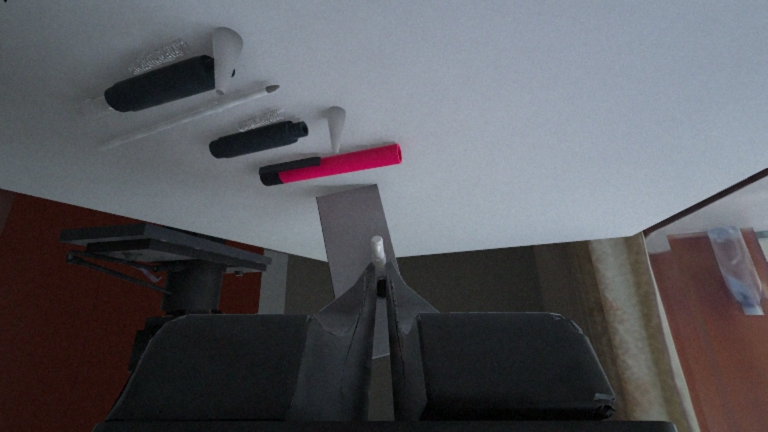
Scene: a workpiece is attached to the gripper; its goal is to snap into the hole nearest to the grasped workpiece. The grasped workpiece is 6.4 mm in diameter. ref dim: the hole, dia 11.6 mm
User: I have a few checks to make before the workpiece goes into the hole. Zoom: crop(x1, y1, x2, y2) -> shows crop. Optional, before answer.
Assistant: crop(340, 230, 440, 330)
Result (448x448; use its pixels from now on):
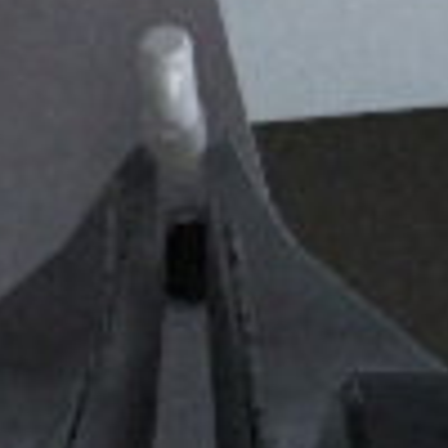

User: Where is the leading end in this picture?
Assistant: (179, 168)

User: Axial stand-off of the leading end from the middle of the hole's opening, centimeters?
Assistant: Can't tell exactly when looking along the axis: roughly 2.70 to 4.50 cm. A look from the side would help.

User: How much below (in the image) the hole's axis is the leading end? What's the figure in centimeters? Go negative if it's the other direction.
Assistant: -0.80

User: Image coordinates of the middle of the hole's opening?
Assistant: (192, 257)

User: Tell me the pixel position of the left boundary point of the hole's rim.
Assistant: (147, 257)

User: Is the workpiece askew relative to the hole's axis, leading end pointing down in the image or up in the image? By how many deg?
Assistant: Down, 28 deg

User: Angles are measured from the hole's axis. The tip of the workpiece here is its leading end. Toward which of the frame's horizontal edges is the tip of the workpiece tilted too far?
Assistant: Toward the bottom edge

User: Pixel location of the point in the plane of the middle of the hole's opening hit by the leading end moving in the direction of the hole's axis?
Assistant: (185, 195)

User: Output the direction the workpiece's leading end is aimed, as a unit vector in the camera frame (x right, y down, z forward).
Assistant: [0.06, 0.70, 0.71]

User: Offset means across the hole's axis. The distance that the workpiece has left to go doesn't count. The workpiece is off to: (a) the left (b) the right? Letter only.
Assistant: a

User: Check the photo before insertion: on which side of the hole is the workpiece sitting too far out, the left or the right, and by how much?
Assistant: The left, 0.9 mm

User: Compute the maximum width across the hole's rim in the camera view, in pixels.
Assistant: 92 px

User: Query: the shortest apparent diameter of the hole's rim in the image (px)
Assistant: 87 px

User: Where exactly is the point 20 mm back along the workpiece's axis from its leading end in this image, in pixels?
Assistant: (165, 53)

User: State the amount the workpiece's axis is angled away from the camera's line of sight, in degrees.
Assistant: 35 deg

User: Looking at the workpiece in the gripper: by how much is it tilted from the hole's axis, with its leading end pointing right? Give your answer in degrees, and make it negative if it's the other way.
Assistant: 3

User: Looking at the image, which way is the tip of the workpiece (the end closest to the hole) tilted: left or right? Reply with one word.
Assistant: right
